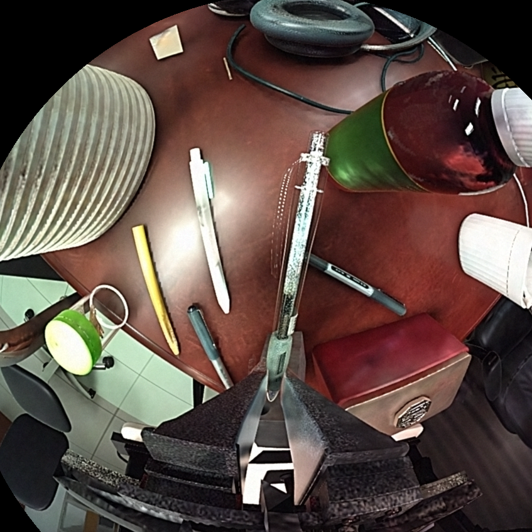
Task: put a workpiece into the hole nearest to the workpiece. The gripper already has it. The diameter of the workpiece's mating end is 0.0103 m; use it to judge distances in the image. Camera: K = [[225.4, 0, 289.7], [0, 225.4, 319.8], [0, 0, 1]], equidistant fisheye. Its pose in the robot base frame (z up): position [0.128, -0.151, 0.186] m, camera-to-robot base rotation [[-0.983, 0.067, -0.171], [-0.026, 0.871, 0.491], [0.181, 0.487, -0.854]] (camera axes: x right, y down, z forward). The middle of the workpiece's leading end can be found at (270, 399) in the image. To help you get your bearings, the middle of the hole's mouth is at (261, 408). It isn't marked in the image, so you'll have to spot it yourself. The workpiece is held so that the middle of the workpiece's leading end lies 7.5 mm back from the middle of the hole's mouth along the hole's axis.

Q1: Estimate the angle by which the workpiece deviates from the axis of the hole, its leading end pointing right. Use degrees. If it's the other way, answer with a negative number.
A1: -13
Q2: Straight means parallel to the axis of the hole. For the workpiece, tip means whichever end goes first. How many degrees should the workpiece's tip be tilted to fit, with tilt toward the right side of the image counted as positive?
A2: 13°
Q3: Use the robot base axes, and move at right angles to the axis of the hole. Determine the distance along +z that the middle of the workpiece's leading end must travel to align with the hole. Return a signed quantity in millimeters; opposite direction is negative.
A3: -1
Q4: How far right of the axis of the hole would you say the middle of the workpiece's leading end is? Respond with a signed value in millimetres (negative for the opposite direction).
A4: 8
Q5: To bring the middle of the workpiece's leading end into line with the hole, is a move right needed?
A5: no
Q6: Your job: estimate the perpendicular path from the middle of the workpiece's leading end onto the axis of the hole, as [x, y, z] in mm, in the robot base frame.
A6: [7.8, 1.3, -0.6]
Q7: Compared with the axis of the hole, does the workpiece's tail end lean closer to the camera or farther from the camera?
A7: closer
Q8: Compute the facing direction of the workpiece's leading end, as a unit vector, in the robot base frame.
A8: [0.10, 0.98, -0.16]
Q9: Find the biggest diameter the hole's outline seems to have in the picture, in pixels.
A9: 18
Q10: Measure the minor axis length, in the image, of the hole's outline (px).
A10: 14
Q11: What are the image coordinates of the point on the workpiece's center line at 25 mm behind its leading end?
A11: (274, 376)
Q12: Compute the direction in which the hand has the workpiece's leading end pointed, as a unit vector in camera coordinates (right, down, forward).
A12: [-0.16, 0.78, 0.60]
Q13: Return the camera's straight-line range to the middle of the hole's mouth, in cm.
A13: 15.5 cm
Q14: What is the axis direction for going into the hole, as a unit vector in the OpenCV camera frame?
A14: [0.13, 0.85, 0.51]
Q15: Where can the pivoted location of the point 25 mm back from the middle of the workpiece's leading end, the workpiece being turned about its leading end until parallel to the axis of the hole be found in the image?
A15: (262, 372)
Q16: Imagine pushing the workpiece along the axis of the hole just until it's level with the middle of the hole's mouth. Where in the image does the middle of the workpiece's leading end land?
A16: (272, 406)
